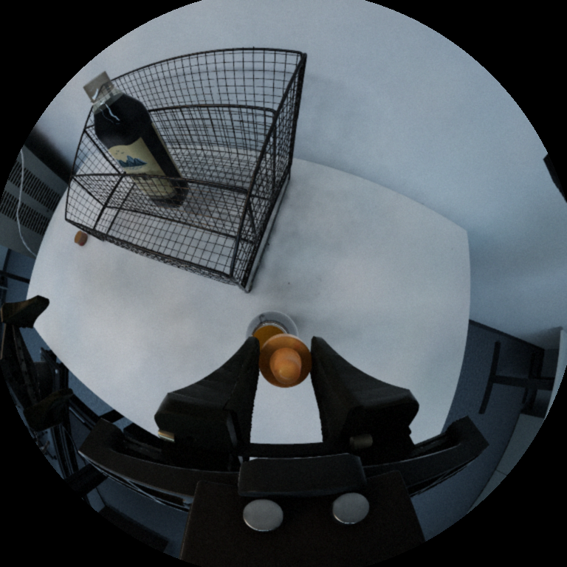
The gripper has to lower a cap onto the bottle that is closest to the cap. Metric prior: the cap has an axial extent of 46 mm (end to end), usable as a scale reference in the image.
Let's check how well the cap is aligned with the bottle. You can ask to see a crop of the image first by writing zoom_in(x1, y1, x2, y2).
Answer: zoom_in(220, 310, 320, 410)
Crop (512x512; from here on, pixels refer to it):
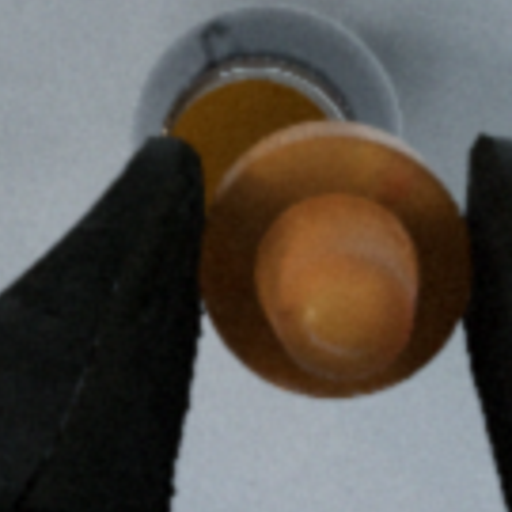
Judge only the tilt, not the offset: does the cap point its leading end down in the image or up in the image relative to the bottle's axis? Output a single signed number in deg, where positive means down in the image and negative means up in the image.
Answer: 1
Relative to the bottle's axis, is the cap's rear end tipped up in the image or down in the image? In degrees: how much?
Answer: Up, 1°
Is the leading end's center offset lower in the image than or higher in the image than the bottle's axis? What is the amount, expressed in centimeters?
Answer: Lower, 0.81 cm
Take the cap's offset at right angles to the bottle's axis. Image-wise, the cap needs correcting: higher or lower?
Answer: Higher
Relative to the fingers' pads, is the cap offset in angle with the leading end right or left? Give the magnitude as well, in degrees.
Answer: 0°
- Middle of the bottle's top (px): [254, 168]
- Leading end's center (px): [331, 244]
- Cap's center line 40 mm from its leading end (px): [344, 312]
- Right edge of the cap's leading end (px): [456, 241]
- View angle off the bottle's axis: 6°
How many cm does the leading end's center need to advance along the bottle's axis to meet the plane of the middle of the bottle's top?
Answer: Unclear when looking along the axis: probably 0.80 to 2.40 cm. A side view would help.
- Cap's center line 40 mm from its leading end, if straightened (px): [348, 317]
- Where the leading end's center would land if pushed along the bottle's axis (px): [326, 225]
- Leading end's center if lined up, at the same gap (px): [250, 180]
